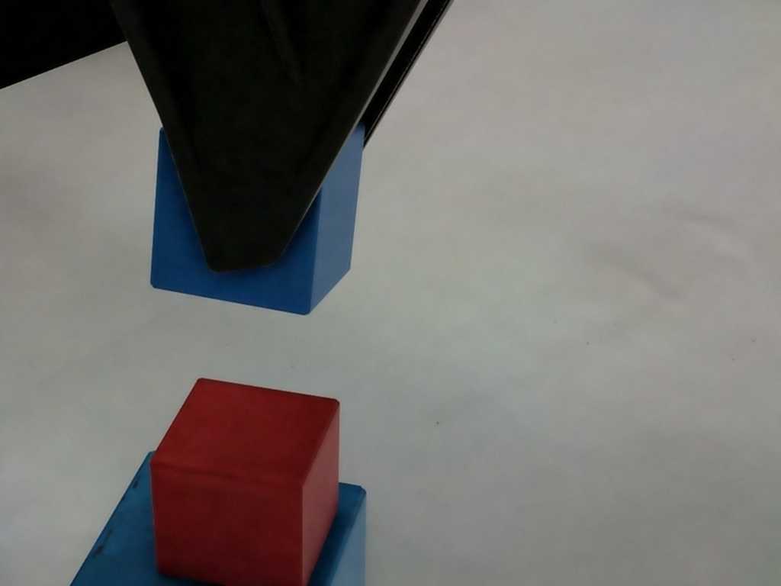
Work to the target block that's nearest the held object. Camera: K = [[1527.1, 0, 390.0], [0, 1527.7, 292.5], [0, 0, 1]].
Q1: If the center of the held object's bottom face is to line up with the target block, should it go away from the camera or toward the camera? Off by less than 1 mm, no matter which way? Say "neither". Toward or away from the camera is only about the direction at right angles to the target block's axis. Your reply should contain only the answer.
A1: neither

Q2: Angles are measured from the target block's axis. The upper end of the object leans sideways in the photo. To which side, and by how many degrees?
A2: Right, 6°

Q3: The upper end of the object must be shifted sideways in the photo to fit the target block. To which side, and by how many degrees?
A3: Left, 6°

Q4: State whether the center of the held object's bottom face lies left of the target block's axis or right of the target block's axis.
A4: right

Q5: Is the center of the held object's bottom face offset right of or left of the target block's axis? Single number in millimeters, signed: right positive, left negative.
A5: +1.9

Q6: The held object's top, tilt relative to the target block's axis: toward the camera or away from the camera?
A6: away

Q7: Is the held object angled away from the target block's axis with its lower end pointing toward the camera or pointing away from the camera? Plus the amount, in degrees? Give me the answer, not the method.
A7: toward, 13°

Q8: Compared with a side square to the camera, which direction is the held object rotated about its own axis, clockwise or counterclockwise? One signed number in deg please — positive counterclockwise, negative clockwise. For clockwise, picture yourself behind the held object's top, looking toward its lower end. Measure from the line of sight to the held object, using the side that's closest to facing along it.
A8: -16
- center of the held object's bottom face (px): (253, 279)
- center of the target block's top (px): (247, 428)
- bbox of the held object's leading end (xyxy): [147, 245, 351, 317]
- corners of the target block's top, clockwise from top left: (197, 374), (341, 397), (301, 487), (146, 460)
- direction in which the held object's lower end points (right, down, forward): [-0.11, 0.94, 0.31]
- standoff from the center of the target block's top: 33.7 mm
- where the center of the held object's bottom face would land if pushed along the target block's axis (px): (257, 429)
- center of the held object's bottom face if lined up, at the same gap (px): (242, 278)
